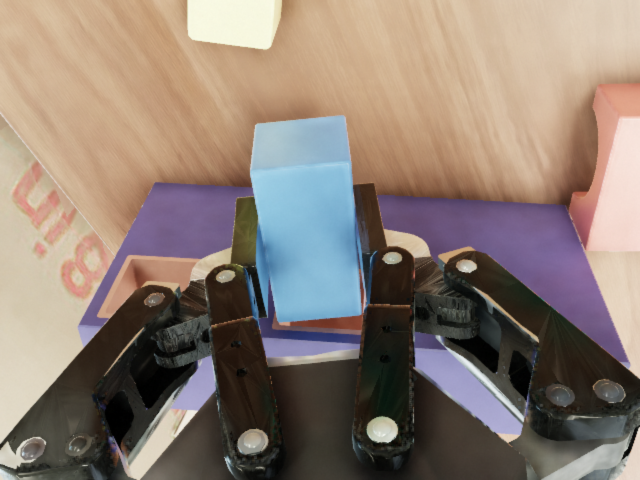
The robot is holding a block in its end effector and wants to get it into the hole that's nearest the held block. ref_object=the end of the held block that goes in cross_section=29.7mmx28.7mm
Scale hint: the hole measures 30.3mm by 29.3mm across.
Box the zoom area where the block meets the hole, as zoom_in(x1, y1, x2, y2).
zoom_in(220, 120, 490, 390)
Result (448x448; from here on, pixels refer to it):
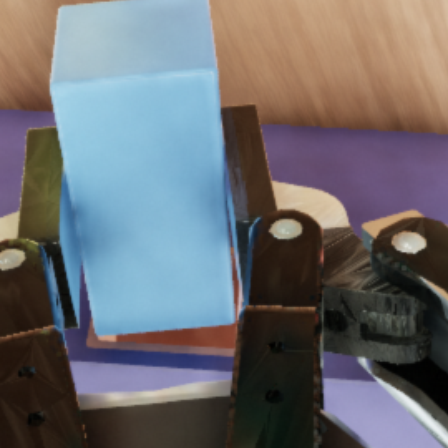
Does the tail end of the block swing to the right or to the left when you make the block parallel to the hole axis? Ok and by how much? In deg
right, 6°
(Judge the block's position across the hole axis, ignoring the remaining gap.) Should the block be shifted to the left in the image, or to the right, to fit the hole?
It should be shifted to the right.
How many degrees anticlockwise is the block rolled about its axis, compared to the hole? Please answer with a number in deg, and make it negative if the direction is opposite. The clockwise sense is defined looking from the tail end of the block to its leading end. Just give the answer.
+6
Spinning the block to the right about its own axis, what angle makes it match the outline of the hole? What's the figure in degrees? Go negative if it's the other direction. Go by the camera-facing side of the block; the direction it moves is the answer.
-6
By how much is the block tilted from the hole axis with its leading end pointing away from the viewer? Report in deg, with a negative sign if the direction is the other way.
0
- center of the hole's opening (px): (173, 294)
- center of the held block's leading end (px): (163, 283)
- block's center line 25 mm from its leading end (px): (151, 190)
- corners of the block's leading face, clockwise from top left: (98, 245), (225, 233), (236, 326), (95, 338)
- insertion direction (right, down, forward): [-0.01, 0.79, 0.61]
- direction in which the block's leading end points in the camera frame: [0.09, 0.79, 0.61]
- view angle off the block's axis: 48°
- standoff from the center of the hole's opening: 3.5 mm
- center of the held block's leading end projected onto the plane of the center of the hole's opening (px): (163, 295)
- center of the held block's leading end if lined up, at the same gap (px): (173, 282)
